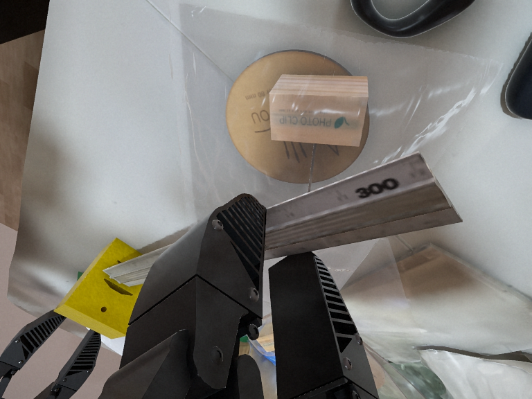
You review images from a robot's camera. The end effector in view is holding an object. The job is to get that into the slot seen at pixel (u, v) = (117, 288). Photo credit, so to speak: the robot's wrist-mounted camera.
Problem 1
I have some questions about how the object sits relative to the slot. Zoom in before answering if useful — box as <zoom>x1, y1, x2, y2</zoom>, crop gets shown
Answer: <zoom>80, 220, 180, 320</zoom>
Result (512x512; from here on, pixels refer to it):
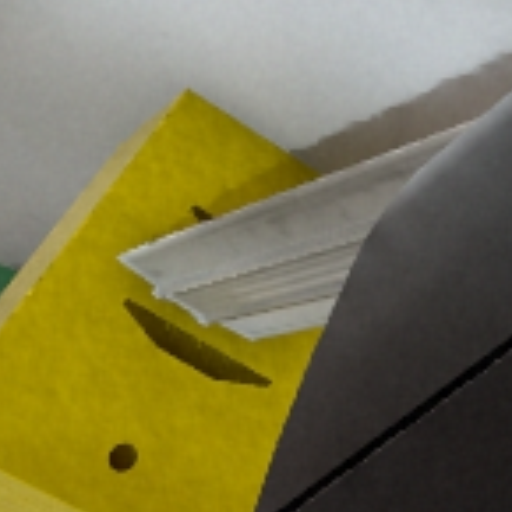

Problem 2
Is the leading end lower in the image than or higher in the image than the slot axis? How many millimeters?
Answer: higher, 9.7 mm

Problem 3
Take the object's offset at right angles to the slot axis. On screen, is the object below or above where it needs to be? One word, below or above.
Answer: above

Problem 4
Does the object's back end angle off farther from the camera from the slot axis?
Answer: no

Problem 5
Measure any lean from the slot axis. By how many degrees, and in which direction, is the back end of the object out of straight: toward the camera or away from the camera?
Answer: 5°, toward the camera

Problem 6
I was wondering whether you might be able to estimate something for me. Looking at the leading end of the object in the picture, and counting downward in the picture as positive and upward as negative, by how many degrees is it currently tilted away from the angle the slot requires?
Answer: -5°

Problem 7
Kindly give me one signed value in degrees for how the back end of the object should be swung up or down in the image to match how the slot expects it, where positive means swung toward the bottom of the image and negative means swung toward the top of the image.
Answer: -5°

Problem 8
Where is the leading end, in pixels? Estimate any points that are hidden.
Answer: [183, 303]

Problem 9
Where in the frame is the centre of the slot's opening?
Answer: [193, 352]

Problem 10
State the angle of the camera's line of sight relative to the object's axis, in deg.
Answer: 16°

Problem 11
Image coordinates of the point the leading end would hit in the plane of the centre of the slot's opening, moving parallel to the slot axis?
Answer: [180, 305]

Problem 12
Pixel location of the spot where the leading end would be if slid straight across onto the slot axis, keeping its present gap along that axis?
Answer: [197, 350]
